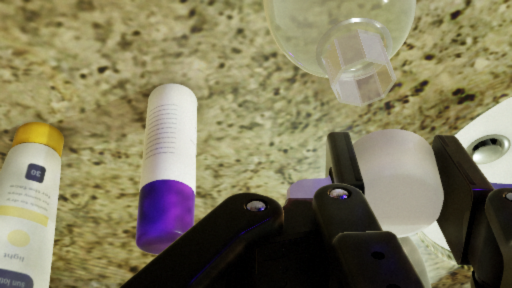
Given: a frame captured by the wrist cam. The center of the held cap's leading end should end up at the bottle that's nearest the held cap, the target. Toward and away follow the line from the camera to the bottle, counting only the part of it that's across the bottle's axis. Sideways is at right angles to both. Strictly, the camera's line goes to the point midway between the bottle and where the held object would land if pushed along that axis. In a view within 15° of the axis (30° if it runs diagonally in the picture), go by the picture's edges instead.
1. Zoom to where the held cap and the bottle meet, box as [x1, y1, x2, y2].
[220, 0, 500, 280]
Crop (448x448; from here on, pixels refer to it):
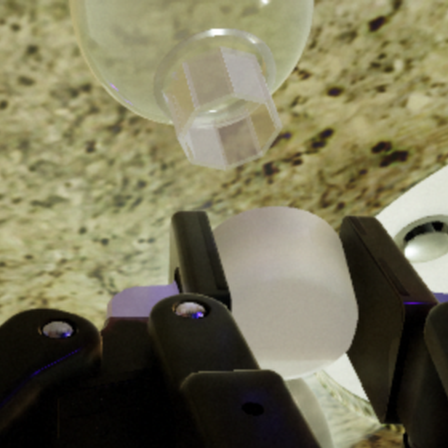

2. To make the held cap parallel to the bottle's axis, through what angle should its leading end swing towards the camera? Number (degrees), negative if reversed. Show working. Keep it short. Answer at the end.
If it were straight, the held cap would be seen about 53° from end-on
It's seen about 42° from end-on
Its rear end leans 53 - 42 = 11° closer to the camera, so its leading end points farther from the camera
=> 11

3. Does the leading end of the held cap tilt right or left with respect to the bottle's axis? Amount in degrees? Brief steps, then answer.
Leading end at (268, 262)
10 mm back along its center line: (275, 298)
If it were straight, that would be at (281, 303)
The difference has a component of 4.6 px left
At about 5.53 px/mm, that's 4.6 / 5.53 = 0.8 mm
Its rear end leans asin(0.8 / 10) = 5° that way, so its leading end points right
=> right, 5°

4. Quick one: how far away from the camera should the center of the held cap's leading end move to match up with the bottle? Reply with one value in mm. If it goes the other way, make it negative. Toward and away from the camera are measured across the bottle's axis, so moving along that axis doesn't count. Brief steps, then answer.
Leading end at (268, 262), bottle at (230, 133)
Gap along the axis ≈ 33.8 mm
Pushed straight on, it lands at (231, 143)
Its miss has a component of 10.5 px farther from the camera
Scale that way ≈ 3.27 px/mm
Offset = 10.5 / 3.27 = 3.2 mm
=> -3.2
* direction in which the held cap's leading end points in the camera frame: [0.06, -0.64, 0.77]
